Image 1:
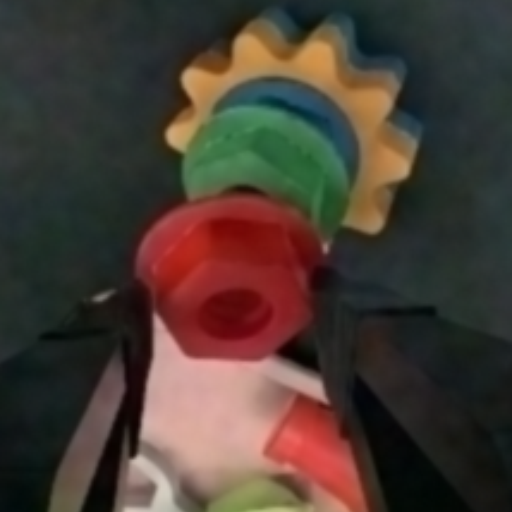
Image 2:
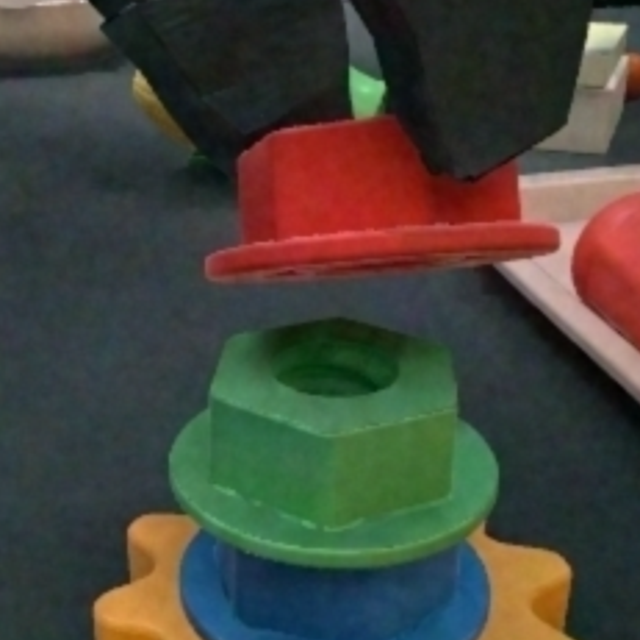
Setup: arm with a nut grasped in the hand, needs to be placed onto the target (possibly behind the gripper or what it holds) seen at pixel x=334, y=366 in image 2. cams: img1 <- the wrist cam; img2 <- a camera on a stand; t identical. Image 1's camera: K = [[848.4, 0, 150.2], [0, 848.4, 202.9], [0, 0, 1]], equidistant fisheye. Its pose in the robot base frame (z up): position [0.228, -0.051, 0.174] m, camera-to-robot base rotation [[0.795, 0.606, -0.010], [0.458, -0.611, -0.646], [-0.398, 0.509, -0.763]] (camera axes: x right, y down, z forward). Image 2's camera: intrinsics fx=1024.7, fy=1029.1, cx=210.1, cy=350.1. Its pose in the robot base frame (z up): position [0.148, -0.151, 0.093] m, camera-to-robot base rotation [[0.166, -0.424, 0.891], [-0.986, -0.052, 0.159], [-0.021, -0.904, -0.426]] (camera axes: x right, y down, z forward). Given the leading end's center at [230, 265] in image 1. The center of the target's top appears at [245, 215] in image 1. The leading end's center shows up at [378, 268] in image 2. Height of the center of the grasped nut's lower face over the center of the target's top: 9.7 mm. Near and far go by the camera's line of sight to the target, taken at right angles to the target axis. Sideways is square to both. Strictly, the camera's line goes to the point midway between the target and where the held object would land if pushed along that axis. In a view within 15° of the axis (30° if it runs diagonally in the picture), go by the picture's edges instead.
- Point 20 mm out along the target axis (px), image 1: [208, 276]
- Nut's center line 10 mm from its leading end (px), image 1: [234, 304]
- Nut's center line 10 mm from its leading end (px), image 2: [371, 166]
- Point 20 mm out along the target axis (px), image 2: [340, 172]
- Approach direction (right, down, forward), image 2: [0.02, 0.90, 0.43]
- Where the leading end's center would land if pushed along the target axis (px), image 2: [374, 356]
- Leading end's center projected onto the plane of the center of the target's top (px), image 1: [246, 236]
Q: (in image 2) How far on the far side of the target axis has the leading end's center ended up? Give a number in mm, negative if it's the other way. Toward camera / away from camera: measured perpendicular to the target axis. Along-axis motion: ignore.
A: +2.8
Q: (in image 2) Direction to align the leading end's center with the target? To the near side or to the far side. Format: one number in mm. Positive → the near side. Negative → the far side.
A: +2.8
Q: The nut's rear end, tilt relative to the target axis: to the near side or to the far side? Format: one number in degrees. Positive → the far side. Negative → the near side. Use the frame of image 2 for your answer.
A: +23
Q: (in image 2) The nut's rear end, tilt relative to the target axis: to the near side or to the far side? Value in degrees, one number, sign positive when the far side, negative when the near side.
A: +23
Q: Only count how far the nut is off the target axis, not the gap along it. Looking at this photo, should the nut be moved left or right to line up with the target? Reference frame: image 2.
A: It should be moved left.
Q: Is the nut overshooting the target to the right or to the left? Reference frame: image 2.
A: right
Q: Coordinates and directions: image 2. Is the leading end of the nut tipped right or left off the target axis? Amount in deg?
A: 6 deg right
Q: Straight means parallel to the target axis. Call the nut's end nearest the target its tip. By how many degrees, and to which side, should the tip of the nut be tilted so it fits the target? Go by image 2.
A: 6° to the left
